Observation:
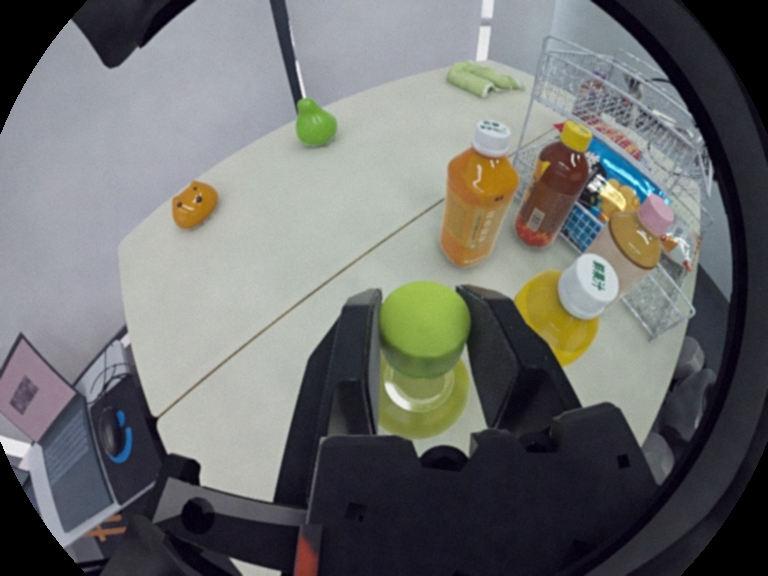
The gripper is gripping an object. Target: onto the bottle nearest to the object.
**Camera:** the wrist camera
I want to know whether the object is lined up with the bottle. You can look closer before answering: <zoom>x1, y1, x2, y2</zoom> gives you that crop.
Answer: <zoom>340, 280, 490, 430</zoom>
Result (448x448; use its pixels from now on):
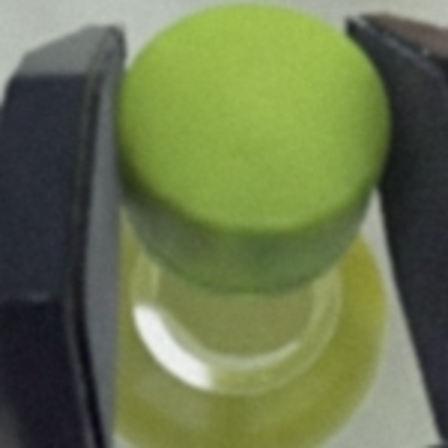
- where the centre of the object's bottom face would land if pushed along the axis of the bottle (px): [239, 217]
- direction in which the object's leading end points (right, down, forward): [0.06, 0.63, 0.77]
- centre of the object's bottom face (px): [245, 188]
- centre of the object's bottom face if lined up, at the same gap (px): [250, 243]
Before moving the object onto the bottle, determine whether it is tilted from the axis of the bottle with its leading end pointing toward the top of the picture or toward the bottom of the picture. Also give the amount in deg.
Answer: 10.6° down
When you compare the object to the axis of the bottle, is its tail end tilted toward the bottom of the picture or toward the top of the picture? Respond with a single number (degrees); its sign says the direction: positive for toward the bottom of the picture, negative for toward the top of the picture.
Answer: -10.6
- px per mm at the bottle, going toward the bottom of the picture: 7.4
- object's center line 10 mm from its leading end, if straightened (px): [250, 160]
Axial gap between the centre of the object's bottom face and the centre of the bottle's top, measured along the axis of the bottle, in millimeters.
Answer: Unclear from nearly end-on: about 9 to 21 mm. A look from the side would settle it.
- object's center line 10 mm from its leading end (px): [249, 145]
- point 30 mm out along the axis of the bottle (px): [262, 201]
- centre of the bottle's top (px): [244, 267]
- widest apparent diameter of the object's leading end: 243 px
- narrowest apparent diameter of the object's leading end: 213 px
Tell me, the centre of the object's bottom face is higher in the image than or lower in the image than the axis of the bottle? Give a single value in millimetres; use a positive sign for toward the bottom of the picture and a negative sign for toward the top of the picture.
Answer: -6.9
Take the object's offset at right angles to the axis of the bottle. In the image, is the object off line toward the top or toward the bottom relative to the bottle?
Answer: Toward the top
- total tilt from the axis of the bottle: 10.6°
